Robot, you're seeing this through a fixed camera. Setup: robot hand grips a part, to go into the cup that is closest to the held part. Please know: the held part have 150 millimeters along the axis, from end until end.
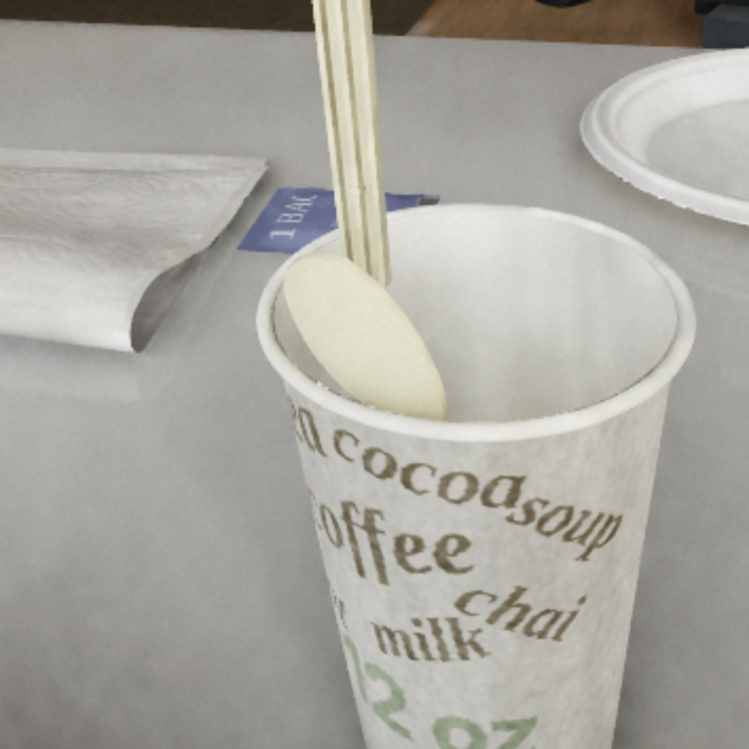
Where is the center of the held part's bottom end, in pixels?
(367, 283)

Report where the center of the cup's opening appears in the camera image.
(473, 296)

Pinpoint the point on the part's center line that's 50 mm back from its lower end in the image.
(346, 58)

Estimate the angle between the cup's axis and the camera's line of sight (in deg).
59°

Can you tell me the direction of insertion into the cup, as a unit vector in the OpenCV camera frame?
[0.08, 0.94, 0.34]

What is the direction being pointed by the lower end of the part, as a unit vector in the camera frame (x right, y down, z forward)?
[0.11, 0.90, 0.41]

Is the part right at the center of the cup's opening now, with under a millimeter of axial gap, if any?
no

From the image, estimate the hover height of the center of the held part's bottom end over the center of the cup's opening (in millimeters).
5.5 mm

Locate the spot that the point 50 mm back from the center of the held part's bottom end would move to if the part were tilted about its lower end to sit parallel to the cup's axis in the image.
(351, 50)

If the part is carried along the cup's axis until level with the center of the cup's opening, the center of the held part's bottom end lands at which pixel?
(369, 307)

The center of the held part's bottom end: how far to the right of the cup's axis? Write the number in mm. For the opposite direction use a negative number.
-21.3

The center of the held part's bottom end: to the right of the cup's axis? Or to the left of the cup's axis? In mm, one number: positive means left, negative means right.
+21.3

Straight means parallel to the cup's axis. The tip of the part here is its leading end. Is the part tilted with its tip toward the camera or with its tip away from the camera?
It's tilted 4° with its tip away from the camera.

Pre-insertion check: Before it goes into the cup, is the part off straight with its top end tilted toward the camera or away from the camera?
Its top end is tilted 4° toward the camera.

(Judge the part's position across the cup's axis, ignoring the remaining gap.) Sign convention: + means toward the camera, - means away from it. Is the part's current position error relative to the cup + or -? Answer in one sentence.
The error is +.

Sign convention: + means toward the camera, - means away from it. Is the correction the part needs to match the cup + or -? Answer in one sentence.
The correction is -.

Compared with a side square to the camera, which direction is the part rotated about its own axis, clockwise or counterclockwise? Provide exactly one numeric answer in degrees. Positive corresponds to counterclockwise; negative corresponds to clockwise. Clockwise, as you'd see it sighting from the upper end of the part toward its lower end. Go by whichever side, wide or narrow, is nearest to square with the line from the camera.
-27
